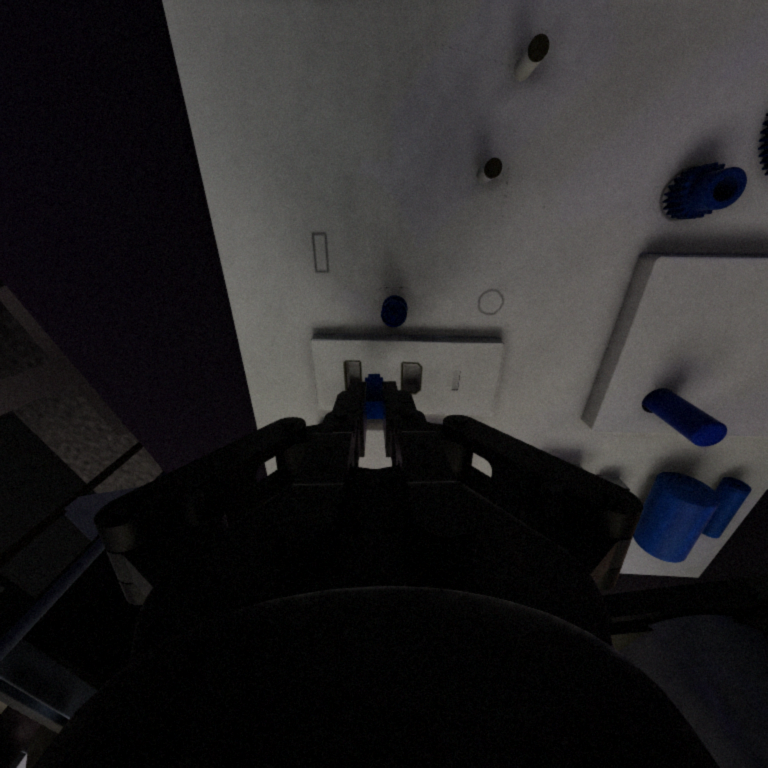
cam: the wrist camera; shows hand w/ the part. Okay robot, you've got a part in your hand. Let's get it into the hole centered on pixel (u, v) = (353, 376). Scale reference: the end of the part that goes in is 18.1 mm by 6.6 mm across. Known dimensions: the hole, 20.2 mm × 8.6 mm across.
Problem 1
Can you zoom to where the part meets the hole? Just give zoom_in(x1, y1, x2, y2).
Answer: zoom_in(320, 320, 420, 420)
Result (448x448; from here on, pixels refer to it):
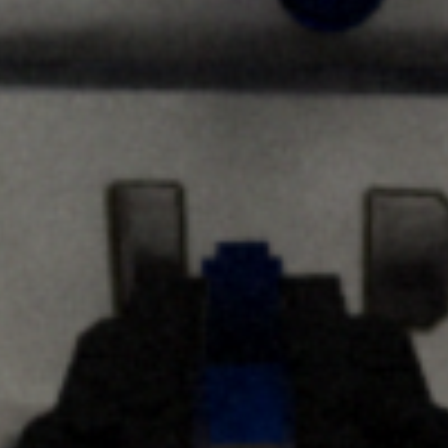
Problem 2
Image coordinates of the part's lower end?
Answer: (246, 306)
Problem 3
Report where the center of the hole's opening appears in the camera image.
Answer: (149, 253)
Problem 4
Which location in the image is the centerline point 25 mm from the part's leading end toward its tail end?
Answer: (250, 399)
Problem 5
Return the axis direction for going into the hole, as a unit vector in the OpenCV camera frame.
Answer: [0.05, -0.45, 0.89]
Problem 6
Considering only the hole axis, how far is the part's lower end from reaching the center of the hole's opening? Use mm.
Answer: 23.8 mm
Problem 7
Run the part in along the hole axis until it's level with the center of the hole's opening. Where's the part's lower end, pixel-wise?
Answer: (260, 227)
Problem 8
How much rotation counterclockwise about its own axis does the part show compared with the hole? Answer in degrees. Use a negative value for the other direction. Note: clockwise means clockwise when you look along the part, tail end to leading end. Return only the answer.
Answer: 3
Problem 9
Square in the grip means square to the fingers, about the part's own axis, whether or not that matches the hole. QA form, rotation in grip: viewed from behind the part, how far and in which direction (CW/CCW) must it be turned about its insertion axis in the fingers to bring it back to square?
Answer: 3° CW
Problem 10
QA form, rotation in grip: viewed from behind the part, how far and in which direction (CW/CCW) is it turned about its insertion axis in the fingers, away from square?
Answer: 3° CCW
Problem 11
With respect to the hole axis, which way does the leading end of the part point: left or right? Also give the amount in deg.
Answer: left, 4°
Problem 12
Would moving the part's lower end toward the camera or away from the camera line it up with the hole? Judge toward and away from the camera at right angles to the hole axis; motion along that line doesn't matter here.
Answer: away
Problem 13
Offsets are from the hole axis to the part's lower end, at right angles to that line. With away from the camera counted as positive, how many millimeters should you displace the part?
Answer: 8.2 mm
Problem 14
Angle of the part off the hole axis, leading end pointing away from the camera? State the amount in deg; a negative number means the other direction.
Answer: 5
